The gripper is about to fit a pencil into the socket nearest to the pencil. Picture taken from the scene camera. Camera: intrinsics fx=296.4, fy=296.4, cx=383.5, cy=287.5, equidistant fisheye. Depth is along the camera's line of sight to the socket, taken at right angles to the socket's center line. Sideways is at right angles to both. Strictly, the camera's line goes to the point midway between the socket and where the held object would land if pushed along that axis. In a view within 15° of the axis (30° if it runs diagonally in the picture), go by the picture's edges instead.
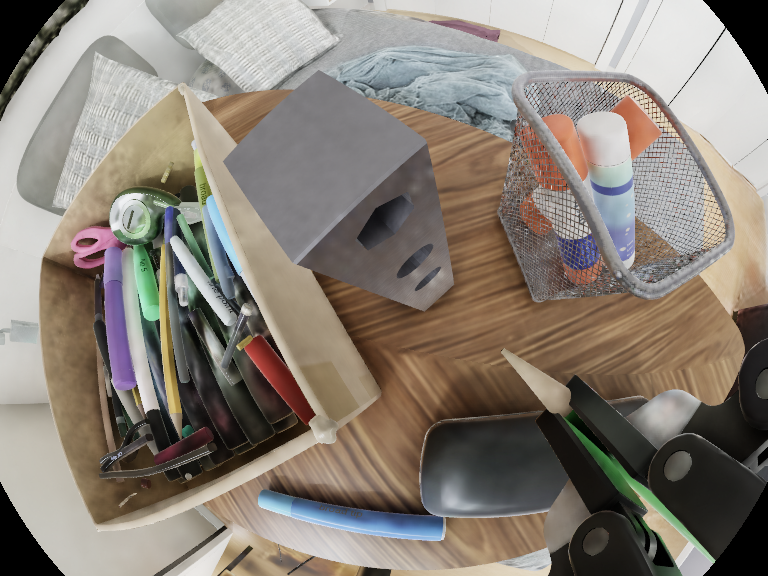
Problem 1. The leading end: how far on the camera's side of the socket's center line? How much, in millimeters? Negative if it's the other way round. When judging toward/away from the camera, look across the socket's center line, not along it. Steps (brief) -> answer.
Leading end at [502, 349], socket at [415, 261]
Gap along the axis ≈ 33.4 mm
Pushed straight in, it lands at [419, 258]
Its miss has a component of 0.8 px further from the camera
Scale that way ≈ 0.92 px/mm
Offset = 0.8 / 0.92 = 0.9 mm
Answer: -0.9
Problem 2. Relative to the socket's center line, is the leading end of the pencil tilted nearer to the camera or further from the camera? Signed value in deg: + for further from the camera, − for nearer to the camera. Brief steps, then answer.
Leading end at [502, 349]
30 mm back along its center line: [578, 417]
If it were straight, that would be at [566, 426]
The difference has a component of 2.5 px nearer to the camera
At about 1.59 px/mm, that's 2.5 / 1.59 = 1.6 mm
Its tail end leans asin(1.6 / 30) = 3° that way, so its leading end points further from the camera
Answer: 3
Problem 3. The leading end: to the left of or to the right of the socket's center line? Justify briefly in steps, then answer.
Leading end at [502, 349], socket at [415, 261]
Gap along the axis ≈ 33.4 mm
Pushed straight in, it lands at [419, 258]
Its miss has a component of 4.8 px to the right
Scale that way ≈ 3.63 px/mm
Offset = 4.8 / 3.63 = 1.3 mm
Answer: Right
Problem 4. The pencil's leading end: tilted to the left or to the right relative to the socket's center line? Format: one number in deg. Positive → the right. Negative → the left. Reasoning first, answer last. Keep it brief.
Leading end at [502, 349]
30 mm back along its center line: [578, 417]
If it were straight, that would be at [566, 426]
The difference has a component of 15.0 px to the right
At about 3.66 px/mm, that's 15.0 / 3.66 = 4.1 mm
Its tail end leans asin(4.1 / 30) = 8° that way, so its leading end points to the left
Answer: -8
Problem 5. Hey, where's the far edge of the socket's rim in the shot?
[419, 265]
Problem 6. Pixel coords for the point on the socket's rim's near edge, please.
[410, 256]
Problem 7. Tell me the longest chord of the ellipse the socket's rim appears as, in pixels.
49
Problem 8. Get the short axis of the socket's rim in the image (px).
13
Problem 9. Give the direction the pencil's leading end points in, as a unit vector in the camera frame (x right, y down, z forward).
[-0.71, -0.62, 0.33]
